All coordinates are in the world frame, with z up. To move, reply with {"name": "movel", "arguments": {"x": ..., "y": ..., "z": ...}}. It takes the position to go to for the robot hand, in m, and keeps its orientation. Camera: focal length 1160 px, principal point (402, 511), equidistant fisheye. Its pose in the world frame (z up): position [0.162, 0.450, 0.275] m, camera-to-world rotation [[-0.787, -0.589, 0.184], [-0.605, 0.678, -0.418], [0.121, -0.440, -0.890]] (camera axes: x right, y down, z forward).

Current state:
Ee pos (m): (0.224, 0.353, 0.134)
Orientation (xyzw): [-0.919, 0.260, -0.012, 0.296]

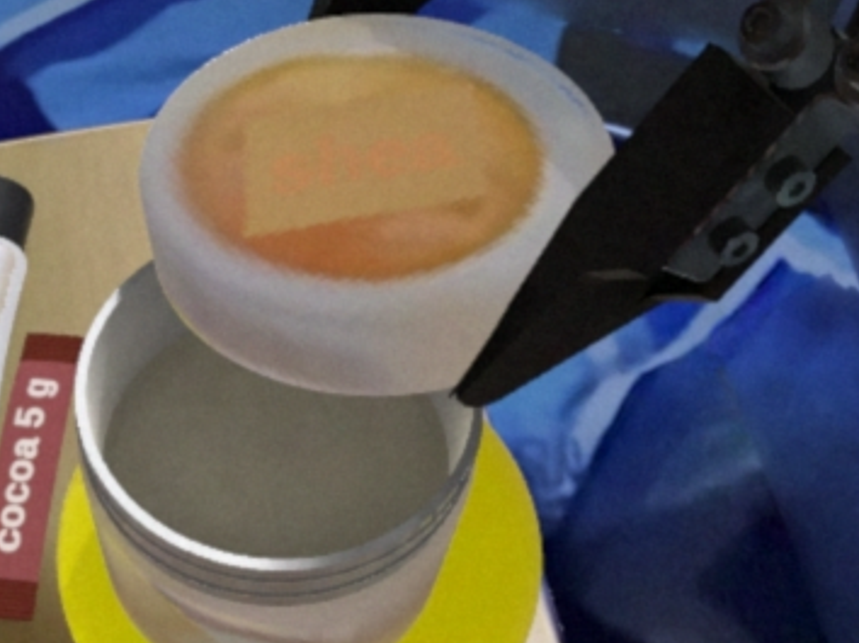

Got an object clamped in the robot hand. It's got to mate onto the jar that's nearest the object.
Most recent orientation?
[-0.919, 0.260, -0.012, 0.296]
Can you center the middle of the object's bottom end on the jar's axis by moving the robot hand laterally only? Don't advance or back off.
{"name": "movel", "arguments": {"x": 0.220, "y": 0.379, "z": 0.134}}
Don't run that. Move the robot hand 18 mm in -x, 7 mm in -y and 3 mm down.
{"name": "movel", "arguments": {"x": 0.206, "y": 0.346, "z": 0.131}}
